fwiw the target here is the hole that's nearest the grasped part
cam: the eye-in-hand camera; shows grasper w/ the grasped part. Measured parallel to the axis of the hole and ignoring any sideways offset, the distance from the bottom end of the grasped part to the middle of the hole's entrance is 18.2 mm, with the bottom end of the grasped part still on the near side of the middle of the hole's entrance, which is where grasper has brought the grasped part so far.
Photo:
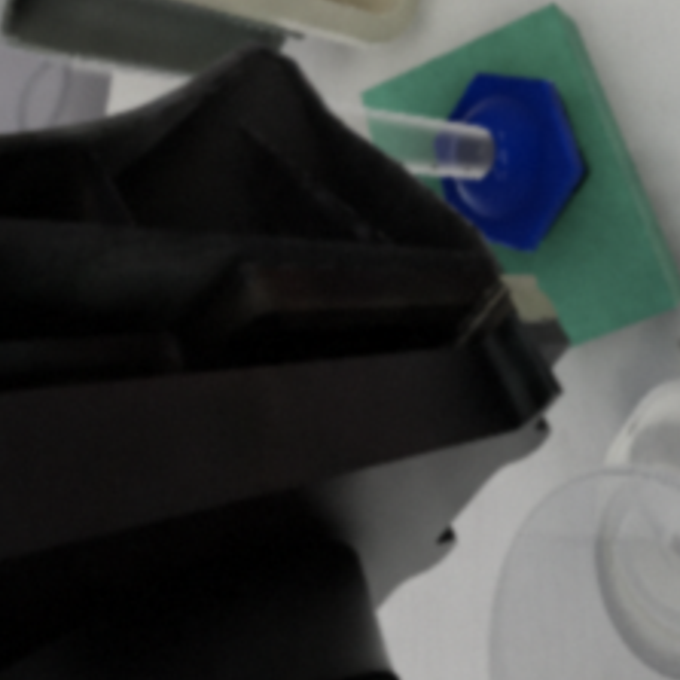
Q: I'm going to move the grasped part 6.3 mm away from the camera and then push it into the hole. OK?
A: No. Tilt the grasped part's back end 15° towards the camera, pivoting on its leading end. Then make that move, and slide it straight in.

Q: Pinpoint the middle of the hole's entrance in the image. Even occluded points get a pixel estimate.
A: (508,157)

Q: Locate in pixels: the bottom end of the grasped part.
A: (507,156)

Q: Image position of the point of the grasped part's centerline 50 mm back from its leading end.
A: (408,143)

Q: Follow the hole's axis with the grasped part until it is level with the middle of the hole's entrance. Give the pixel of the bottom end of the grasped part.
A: (524,158)
